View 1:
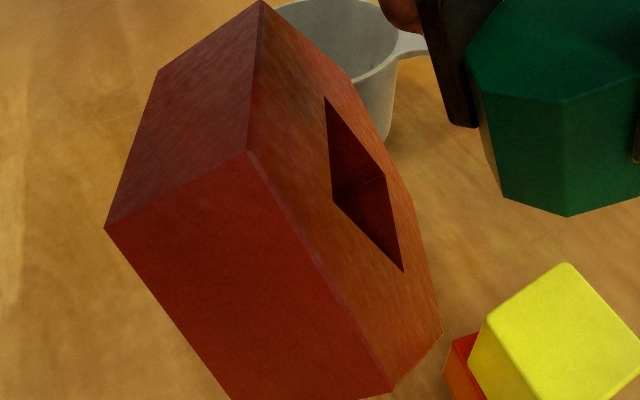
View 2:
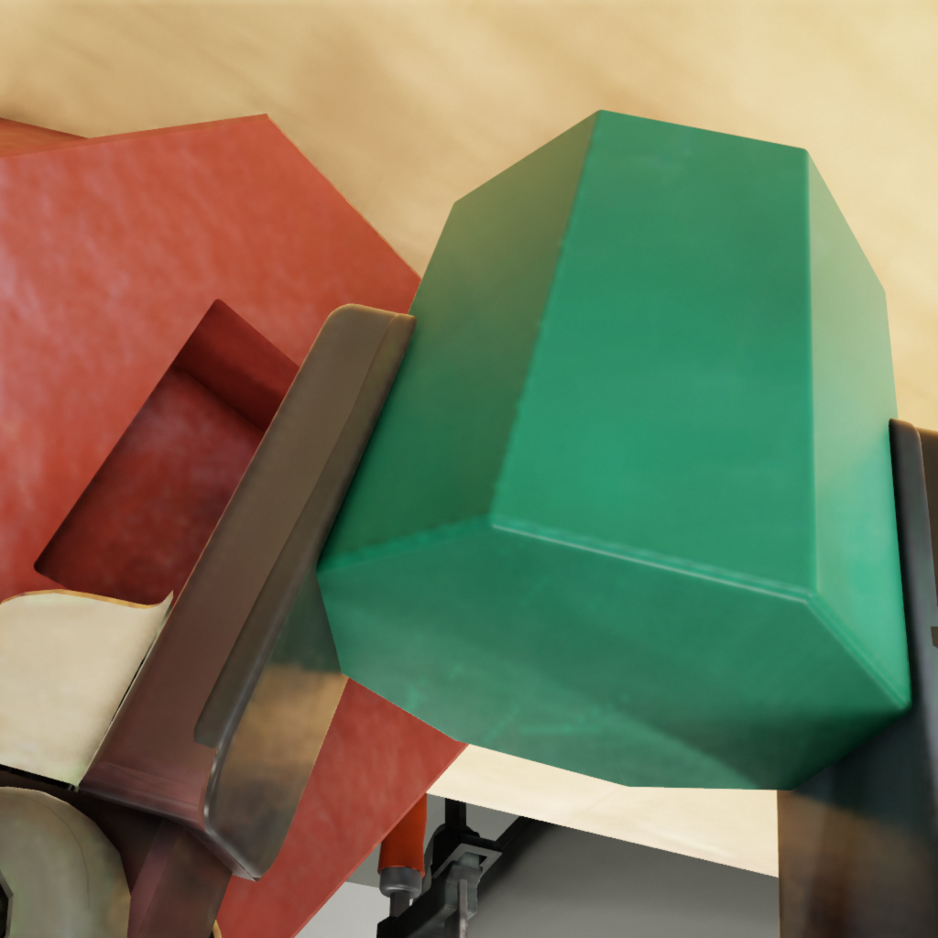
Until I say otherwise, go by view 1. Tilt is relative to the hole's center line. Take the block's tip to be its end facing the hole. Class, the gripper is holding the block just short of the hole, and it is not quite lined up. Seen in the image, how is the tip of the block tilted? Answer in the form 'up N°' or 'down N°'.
up 4°
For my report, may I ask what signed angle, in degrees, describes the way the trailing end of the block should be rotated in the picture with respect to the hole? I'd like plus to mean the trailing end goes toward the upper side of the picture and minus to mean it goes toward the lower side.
+4°
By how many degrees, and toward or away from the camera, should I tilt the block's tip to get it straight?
6 degrees, away from the camera.
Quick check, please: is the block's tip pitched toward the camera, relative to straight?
Yes
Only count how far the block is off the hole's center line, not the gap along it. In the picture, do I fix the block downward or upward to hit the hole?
Fix it downward in the picture.
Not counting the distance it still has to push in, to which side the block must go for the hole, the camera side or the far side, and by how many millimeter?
To the far side, 3 mm.
